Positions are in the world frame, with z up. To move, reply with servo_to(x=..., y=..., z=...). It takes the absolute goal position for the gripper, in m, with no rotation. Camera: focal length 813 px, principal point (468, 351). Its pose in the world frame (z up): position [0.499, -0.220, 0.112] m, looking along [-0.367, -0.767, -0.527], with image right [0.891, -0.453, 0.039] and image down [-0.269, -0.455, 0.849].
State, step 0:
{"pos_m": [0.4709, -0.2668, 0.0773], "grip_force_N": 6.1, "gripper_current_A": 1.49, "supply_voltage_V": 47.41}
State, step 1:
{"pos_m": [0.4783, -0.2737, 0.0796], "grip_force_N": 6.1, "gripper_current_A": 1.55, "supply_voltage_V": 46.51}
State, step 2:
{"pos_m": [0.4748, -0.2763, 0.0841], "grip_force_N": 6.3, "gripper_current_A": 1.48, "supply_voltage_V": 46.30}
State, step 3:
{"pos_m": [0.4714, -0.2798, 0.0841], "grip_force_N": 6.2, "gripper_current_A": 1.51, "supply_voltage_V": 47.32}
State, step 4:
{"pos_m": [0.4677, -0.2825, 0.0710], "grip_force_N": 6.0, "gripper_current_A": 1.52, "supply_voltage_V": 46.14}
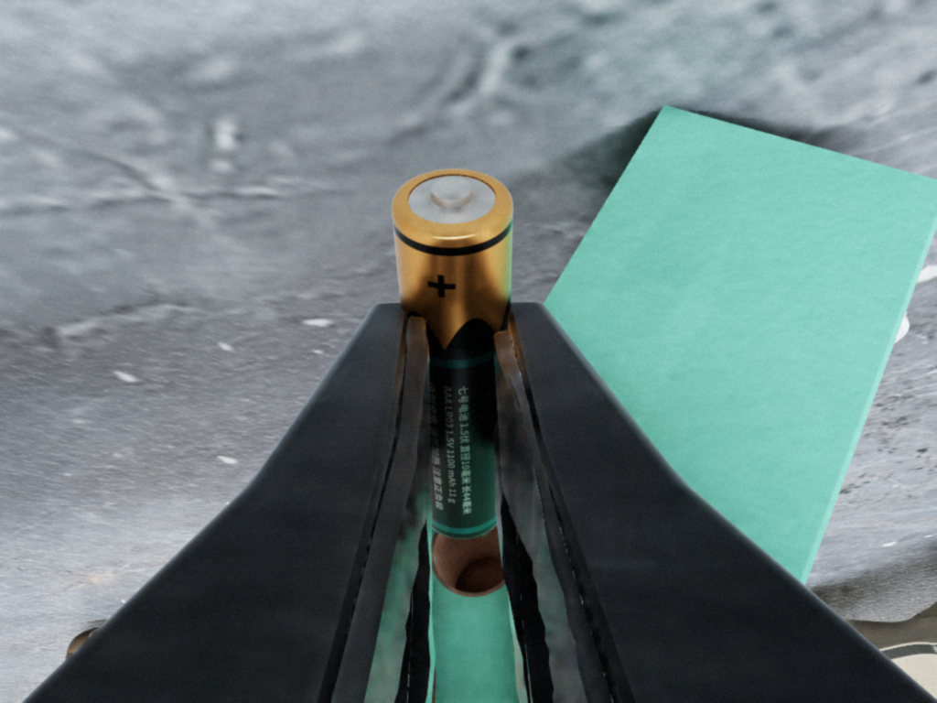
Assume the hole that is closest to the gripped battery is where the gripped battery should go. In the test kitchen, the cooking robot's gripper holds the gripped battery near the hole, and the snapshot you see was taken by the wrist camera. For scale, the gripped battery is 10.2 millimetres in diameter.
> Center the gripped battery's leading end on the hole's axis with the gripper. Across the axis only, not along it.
servo_to(x=0.4676, y=-0.2825, z=0.0730)

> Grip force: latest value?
6.0 N
